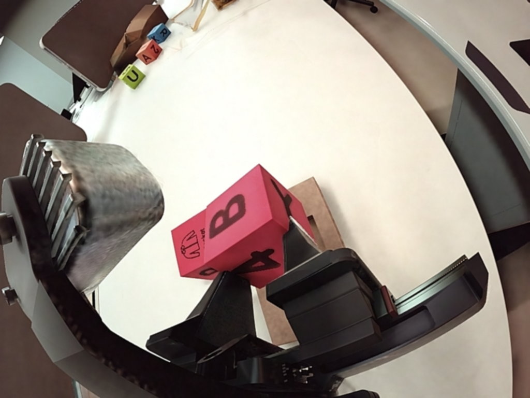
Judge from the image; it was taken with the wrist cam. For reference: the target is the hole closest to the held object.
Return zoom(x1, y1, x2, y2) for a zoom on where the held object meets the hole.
zoom(200, 130, 410, 340)
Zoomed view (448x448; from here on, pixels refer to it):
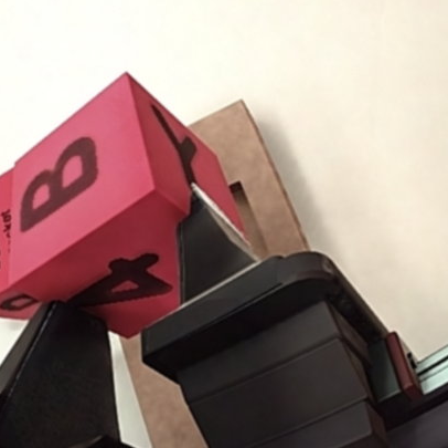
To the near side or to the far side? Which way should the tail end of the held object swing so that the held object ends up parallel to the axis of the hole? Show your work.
If it were straight, the held object would be seen about 23° from end-on
It's seen about 46° from end-on
Its tail end leans 46 - 23 = 23° to the far side, so its leading end points to the near side
=> near side
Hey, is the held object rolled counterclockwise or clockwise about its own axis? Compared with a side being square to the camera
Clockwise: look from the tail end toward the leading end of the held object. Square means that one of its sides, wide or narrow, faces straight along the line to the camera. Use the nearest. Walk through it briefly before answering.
Across its leading end, its midline runs from x=119, y=279 to x=236, y=206
Square to the camera, that would run from x=132, y=306 to x=216, y=183
So it's rolled about 33° clockwise
=> clockwise
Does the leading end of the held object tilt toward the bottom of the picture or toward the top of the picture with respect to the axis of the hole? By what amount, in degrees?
down, 8 deg
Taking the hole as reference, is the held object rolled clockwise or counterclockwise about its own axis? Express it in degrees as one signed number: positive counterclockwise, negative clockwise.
4
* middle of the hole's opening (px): x=201, y=269
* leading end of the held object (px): x=175, y=245
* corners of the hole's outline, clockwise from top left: x=122, y=233, x=240, y=180, x=290, y=307, x=160, y=356
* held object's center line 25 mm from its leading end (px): x=126, y=212
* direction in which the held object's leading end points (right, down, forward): [0.64, 0.52, 0.57]
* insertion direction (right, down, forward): [0.41, 0.33, 0.85]
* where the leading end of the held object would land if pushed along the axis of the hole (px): x=205, y=259
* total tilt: 24 deg
